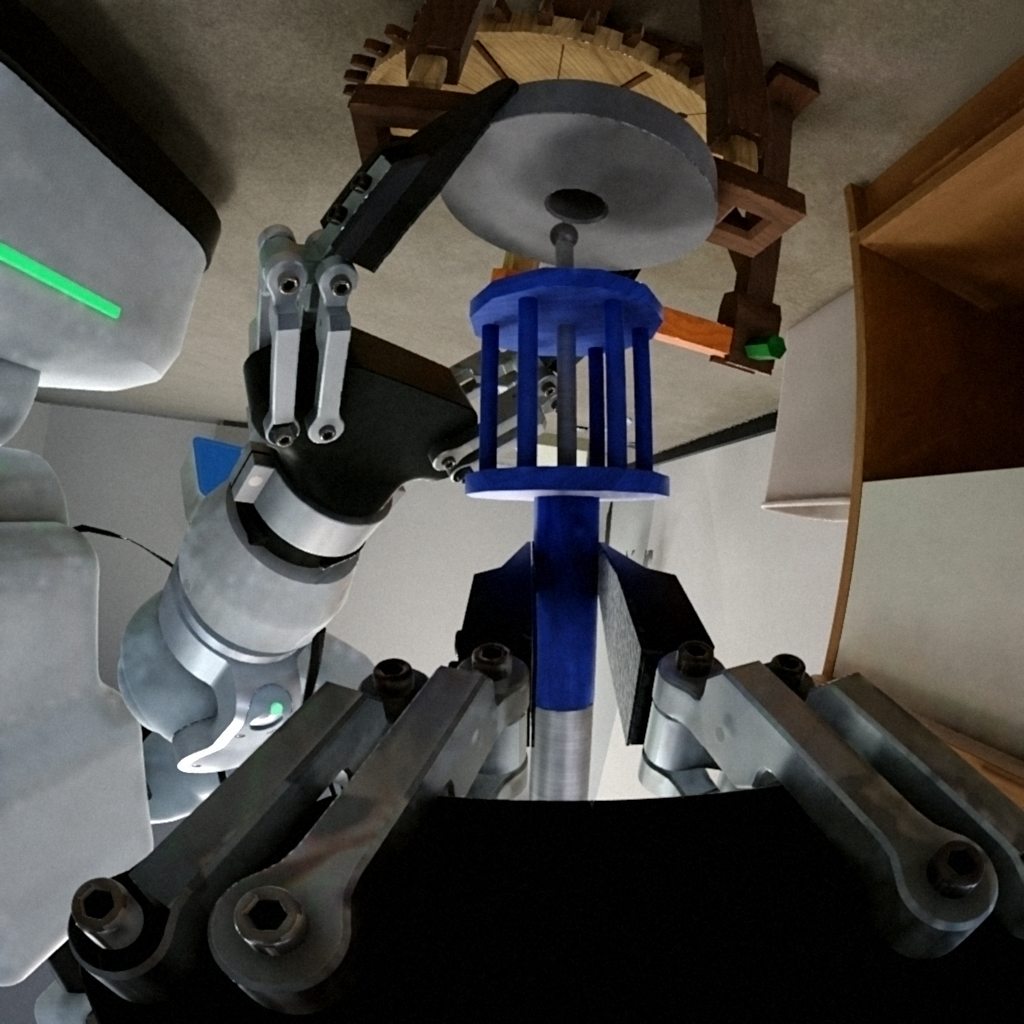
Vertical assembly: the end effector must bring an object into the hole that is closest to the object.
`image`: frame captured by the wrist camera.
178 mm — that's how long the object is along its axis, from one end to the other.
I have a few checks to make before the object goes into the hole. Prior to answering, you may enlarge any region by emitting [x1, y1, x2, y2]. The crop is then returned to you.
[470, 110, 680, 320]
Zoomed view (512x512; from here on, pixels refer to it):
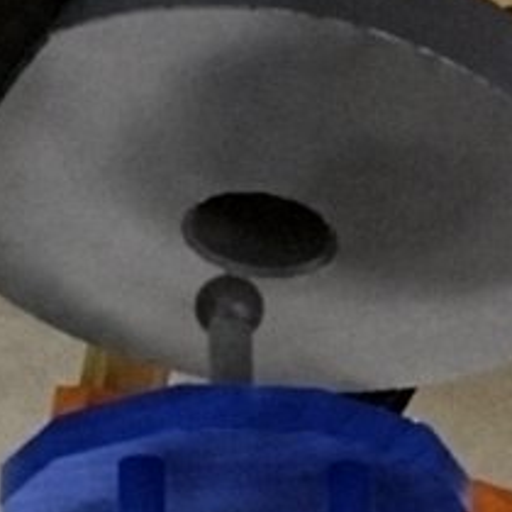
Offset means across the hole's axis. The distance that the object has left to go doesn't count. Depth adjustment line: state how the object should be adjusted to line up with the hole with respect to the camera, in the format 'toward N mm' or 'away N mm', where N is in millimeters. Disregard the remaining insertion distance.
away 2 mm
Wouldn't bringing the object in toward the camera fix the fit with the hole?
No
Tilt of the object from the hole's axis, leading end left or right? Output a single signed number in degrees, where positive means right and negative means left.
-8
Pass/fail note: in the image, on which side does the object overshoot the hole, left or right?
Left
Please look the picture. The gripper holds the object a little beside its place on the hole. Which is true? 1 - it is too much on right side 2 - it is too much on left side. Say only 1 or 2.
2
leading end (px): [228, 279]
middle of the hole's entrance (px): [259, 236]
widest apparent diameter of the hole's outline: 148 px
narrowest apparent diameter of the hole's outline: 79 px
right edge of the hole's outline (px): [332, 249]
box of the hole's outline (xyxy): [186, 194, 333, 275]
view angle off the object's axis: 57°
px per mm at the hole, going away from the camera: 4.6
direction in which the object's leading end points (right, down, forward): [0.01, -1.00, 0.02]
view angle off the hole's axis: 55°
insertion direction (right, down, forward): [0.16, -0.99, 0.01]
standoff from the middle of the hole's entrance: 8 mm
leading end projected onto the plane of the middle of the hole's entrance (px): [236, 224]
